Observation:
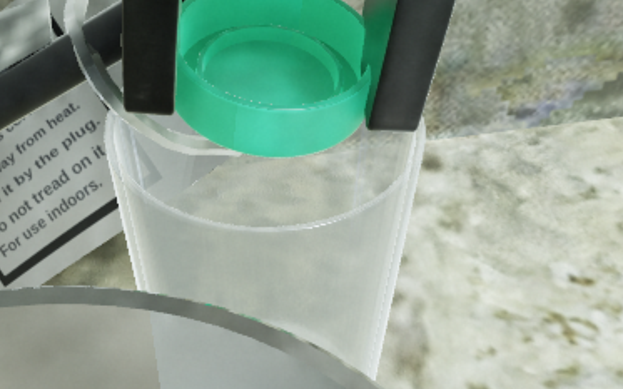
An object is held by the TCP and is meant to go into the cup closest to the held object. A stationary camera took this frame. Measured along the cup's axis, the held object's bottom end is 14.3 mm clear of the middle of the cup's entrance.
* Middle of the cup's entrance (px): (266, 121)
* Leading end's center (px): (268, 89)
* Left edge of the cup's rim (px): (113, 121)
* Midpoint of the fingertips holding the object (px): (270, 81)
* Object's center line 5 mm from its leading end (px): (271, 63)
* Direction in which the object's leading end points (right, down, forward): [-0.13, 0.67, 0.73]
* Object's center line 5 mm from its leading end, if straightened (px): (268, 61)
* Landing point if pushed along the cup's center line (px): (268, 163)
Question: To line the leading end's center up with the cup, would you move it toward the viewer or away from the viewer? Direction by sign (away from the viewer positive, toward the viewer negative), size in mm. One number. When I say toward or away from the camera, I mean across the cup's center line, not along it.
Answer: +10.8
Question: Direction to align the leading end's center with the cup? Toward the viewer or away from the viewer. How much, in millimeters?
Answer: 10.8 mm away
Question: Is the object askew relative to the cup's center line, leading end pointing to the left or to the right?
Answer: Left
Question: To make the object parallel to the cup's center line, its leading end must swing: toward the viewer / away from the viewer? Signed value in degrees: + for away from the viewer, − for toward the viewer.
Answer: -4.1
